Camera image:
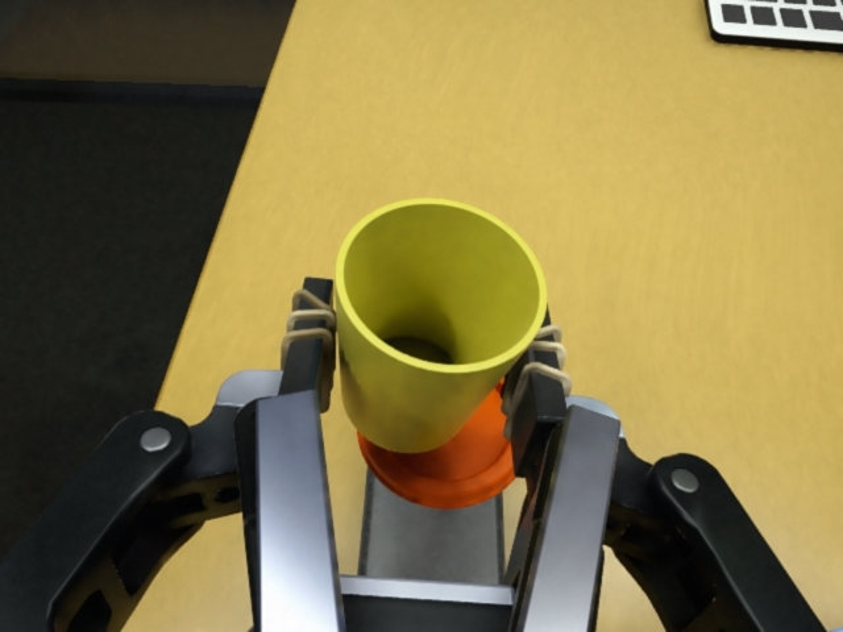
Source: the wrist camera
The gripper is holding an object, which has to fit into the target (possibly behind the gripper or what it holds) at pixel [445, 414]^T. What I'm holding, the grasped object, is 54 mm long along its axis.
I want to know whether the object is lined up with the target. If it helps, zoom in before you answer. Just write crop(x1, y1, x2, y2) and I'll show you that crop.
crop(260, 230, 590, 560)
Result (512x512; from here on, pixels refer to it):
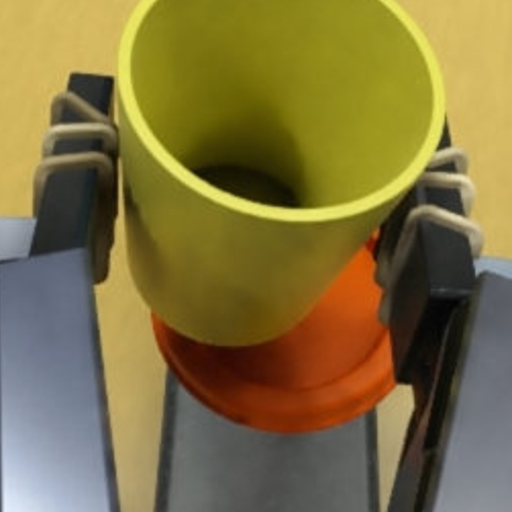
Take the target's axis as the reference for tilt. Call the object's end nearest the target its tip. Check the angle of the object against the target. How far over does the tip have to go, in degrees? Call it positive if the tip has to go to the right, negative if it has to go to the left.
+10°
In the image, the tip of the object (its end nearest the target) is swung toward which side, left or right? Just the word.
left
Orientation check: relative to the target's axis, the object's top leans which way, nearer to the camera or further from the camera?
Nearer
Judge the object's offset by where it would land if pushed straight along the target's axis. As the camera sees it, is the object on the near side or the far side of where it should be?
the far side
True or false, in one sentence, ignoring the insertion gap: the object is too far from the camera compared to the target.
True, it is too far from the camera.
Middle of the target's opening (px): (288, 286)
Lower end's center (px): (227, 252)
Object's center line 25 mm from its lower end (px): (250, 181)
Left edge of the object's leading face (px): (125, 243)
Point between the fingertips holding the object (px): (258, 128)
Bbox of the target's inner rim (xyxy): [183, 197, 392, 386]
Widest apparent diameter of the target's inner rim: 210 px
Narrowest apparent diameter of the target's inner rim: 187 px
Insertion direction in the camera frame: [0.00, 0.59, 0.81]
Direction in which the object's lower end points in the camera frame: [-0.16, 0.55, 0.82]
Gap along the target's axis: 11 mm
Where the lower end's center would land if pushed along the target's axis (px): (229, 281)
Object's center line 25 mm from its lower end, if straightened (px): (223, 174)
